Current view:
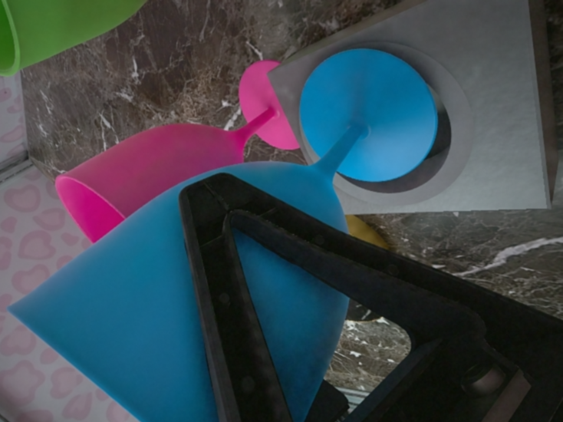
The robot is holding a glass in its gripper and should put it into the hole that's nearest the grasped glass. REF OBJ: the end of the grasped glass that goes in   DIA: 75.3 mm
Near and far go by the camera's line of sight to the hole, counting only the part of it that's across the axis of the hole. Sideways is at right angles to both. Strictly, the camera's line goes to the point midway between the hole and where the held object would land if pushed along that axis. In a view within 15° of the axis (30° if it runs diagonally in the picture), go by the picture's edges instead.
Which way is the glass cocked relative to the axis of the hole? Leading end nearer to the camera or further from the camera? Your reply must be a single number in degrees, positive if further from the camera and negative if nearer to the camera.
1

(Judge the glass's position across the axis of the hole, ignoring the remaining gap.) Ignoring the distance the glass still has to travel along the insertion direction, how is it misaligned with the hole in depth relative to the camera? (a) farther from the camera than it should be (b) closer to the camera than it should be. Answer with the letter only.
b

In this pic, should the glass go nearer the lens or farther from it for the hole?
Farther

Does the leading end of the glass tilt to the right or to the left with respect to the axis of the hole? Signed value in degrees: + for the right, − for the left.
-1
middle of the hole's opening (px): (374,135)
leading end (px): (362,122)
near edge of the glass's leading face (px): (408,63)
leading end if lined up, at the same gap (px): (370,140)
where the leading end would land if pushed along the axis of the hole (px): (366,118)
